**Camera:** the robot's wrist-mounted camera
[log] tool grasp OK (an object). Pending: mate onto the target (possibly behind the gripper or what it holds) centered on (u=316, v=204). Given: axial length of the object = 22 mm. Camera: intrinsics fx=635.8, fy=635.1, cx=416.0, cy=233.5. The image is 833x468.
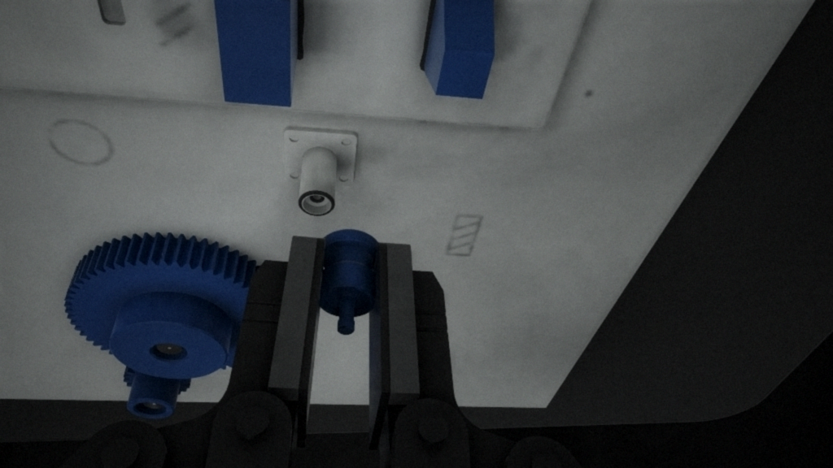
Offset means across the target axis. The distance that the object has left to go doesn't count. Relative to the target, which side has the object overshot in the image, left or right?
Right
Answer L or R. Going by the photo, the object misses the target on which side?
R
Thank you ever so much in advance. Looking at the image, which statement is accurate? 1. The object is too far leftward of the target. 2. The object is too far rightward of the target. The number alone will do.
2
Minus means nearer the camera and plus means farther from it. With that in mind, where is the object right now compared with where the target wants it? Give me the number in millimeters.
+1.4 mm
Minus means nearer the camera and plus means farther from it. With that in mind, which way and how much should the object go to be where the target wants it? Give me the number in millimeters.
-1.4 mm
